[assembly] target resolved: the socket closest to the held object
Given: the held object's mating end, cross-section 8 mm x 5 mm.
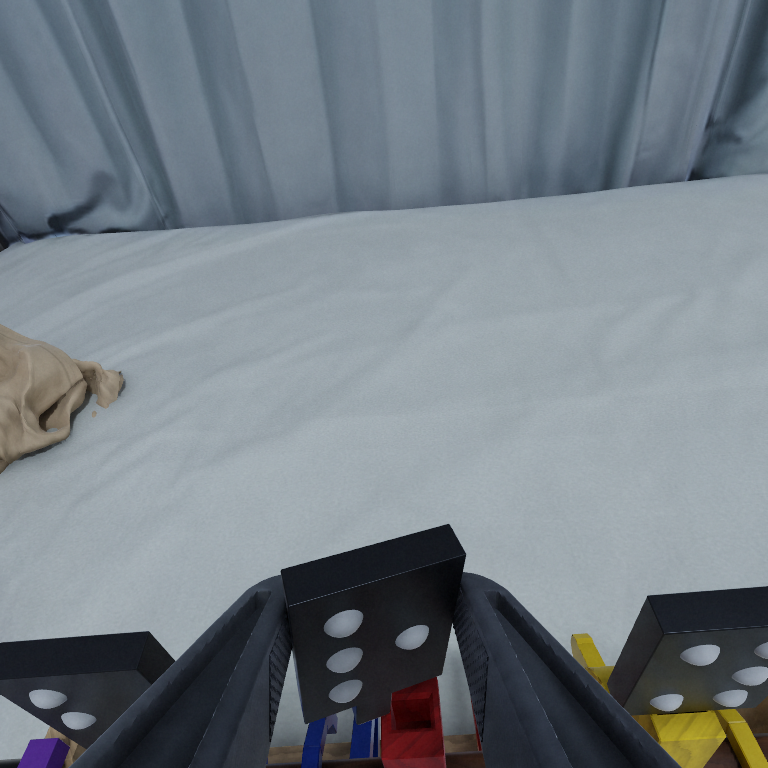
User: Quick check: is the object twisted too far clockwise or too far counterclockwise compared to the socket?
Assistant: counterclockwise
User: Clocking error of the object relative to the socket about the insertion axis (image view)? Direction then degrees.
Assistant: CCW 18 deg
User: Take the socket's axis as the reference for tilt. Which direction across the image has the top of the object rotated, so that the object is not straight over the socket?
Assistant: Right
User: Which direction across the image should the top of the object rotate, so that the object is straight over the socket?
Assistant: Left
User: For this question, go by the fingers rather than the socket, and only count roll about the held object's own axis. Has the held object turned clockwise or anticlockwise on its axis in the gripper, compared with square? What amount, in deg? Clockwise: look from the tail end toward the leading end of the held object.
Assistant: Anticlockwise, 19°
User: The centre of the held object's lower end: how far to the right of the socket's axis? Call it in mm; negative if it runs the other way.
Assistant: -8.9
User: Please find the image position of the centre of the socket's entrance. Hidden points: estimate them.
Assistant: (410, 712)
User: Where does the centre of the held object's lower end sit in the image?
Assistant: (370, 712)
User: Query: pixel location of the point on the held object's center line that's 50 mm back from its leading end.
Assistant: (374, 586)
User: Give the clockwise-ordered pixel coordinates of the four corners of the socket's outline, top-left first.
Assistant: (388, 697), (430, 694), (433, 728), (389, 730)
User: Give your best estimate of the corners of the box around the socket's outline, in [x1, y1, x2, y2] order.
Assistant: [388, 694, 433, 730]
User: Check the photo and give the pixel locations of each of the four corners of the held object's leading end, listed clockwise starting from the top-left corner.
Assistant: (353, 709), (381, 698), (387, 716), (358, 727)
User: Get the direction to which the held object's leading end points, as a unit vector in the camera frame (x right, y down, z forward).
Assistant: [-0.03, 0.81, 0.58]
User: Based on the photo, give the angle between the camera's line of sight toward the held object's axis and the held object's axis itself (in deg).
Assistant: 21°
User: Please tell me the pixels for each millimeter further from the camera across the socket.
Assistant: 4.7
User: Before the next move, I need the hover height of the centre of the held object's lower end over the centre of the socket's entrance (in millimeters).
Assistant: 4.2 mm
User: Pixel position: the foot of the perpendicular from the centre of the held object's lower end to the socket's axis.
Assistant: (408, 704)
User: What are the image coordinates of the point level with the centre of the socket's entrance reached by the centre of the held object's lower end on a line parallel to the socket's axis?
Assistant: (372, 720)
